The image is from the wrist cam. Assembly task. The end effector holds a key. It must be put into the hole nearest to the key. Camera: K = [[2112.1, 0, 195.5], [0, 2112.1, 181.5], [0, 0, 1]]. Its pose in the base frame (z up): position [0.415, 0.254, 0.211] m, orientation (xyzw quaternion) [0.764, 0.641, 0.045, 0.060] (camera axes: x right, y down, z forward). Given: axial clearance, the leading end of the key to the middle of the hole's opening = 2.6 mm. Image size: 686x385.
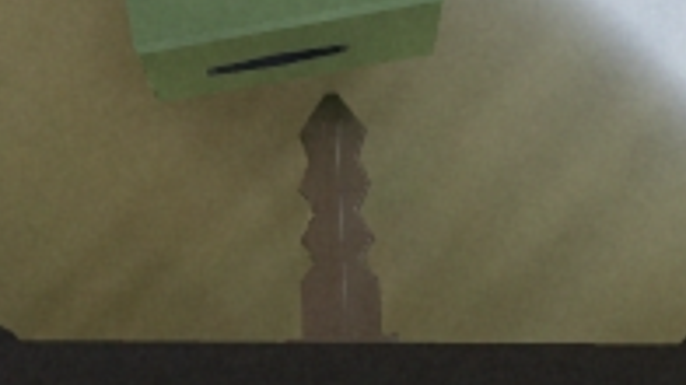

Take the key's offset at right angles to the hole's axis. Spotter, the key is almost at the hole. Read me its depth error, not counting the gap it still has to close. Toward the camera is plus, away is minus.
-2.8 mm
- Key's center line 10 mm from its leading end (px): [337, 227]
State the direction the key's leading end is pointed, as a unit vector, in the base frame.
[-0.90, 0.13, -0.42]
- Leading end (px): [331, 94]
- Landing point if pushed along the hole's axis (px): [324, 60]
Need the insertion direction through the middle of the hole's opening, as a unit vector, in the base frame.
[-0.95, 0.00, -0.32]
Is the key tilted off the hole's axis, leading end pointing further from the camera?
Yes
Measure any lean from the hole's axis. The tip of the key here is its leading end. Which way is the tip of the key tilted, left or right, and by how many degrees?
Right, 7.3 degrees
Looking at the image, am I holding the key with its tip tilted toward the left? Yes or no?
No
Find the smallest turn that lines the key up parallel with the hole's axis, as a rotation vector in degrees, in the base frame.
[-2, 6, 7]
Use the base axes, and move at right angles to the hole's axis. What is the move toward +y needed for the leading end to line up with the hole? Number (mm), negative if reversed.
-3.4
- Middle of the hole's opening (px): [277, 60]
